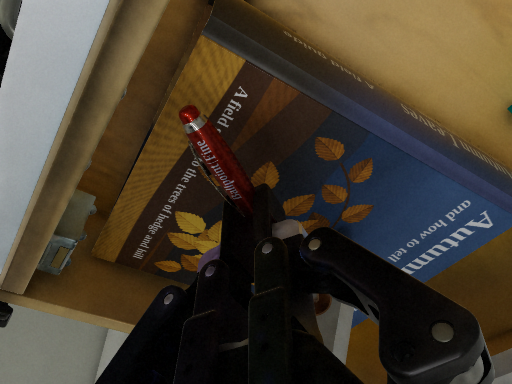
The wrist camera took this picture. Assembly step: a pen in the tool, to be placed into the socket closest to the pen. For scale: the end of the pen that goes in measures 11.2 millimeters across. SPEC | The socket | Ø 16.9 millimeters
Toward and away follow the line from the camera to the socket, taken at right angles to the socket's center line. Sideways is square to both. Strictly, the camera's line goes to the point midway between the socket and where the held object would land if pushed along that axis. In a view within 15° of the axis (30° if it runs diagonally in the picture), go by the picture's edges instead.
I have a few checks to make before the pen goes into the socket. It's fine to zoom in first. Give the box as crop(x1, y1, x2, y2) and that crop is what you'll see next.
crop(270, 250, 370, 350)
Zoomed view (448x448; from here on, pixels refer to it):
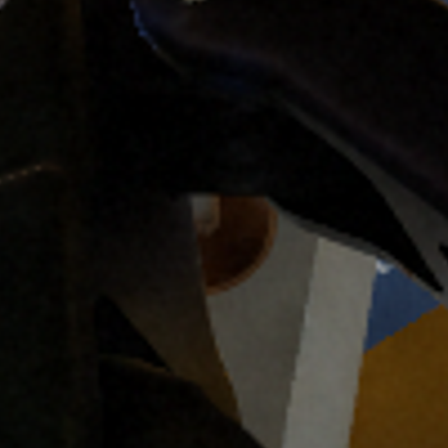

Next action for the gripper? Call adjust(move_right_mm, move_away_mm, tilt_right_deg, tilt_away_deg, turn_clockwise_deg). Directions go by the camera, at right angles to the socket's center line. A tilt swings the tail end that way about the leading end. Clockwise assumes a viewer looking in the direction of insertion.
adjust(-0.3, 1.8, 1, -6, 0)

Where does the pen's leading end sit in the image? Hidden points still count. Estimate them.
[206, 223]

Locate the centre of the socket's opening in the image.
[206, 226]

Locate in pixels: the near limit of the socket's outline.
[239, 275]

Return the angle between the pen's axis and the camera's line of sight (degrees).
39 deg

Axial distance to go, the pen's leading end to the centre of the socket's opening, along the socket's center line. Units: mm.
3.5 mm

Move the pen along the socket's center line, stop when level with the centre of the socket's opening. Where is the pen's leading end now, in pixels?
[215, 235]
